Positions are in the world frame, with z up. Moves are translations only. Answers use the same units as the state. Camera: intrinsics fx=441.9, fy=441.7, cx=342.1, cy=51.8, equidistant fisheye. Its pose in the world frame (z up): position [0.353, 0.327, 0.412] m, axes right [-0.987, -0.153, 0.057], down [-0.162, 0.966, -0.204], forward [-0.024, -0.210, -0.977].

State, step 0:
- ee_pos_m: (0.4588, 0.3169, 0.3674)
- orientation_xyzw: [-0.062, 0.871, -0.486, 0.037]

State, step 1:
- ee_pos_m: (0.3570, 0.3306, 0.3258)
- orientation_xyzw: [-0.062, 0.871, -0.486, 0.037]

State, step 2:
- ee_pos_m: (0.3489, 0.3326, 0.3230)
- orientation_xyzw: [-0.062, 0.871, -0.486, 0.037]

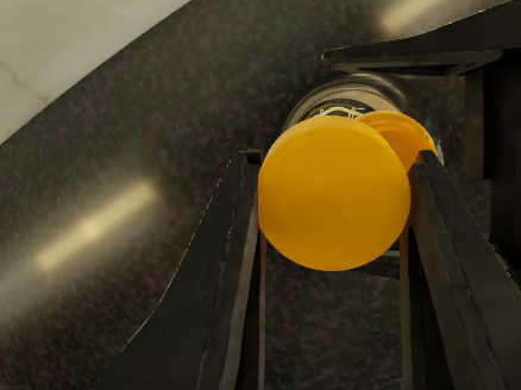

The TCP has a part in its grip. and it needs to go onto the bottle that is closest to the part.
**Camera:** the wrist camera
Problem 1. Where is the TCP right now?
(0.3489, 0.3326, 0.3230)

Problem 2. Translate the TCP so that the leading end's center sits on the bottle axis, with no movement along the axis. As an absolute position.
(0.3336, 0.3282, 0.3230)

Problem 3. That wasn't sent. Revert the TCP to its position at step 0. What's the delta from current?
(0.1099, -0.0157, 0.0444)
